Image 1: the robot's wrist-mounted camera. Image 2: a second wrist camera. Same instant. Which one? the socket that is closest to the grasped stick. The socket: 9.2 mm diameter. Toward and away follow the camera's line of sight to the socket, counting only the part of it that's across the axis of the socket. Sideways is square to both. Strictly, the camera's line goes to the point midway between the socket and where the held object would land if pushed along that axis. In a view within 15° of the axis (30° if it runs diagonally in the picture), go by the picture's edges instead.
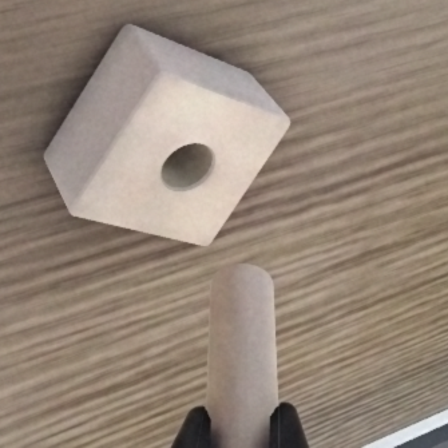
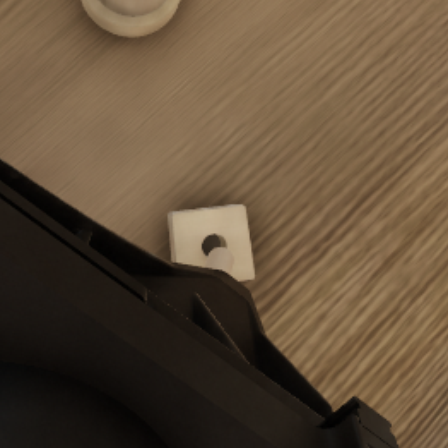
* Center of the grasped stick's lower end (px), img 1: (241, 283)
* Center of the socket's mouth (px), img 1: (189, 168)
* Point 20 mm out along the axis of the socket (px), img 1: (241, 247)
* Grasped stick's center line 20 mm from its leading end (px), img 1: (242, 406)
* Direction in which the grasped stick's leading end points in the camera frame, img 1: [0.03, -0.63, 0.78]
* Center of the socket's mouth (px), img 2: (214, 246)
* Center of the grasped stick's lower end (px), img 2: (221, 258)
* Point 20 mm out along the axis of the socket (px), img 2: (224, 250)
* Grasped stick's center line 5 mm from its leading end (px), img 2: (219, 265)
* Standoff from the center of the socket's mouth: 26.3 mm
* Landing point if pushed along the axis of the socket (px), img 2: (208, 252)
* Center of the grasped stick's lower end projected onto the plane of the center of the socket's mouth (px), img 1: (171, 174)
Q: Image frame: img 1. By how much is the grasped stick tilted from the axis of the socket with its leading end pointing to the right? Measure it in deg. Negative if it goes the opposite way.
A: 24.1
